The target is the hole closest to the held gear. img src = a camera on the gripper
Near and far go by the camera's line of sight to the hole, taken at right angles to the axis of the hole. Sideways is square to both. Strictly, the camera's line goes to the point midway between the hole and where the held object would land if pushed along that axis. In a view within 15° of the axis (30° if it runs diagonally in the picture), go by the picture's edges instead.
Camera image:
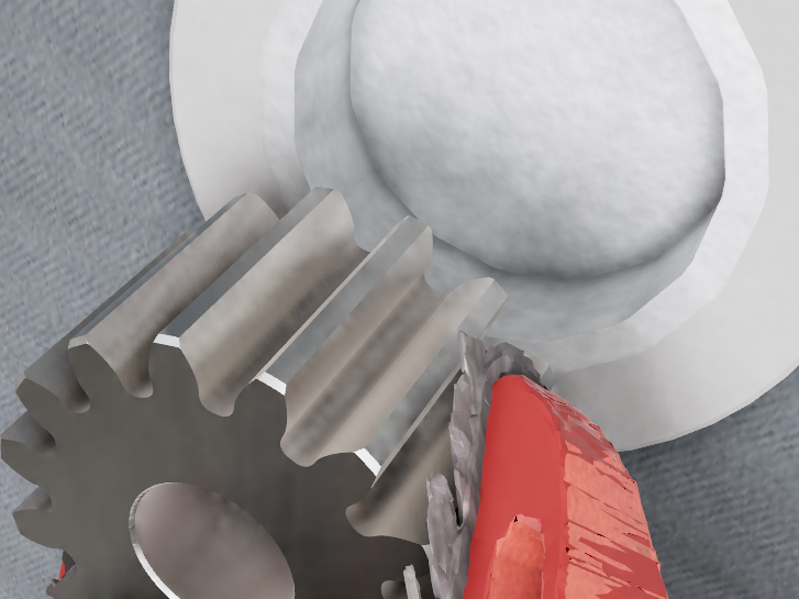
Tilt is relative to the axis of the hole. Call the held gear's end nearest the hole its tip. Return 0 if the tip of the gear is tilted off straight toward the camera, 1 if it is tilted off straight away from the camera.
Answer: 0
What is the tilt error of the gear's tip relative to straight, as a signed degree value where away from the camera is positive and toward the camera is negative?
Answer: -4°
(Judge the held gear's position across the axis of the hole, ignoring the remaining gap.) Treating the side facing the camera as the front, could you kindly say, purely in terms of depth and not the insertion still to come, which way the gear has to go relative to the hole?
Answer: Toward the front
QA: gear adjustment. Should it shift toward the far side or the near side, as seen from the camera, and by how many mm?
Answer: Near side, 17.7 mm
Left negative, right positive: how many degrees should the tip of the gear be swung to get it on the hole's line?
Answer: -2°
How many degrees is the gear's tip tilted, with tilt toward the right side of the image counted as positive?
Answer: 2°
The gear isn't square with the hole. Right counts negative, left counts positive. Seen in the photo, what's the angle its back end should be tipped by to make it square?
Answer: -2°
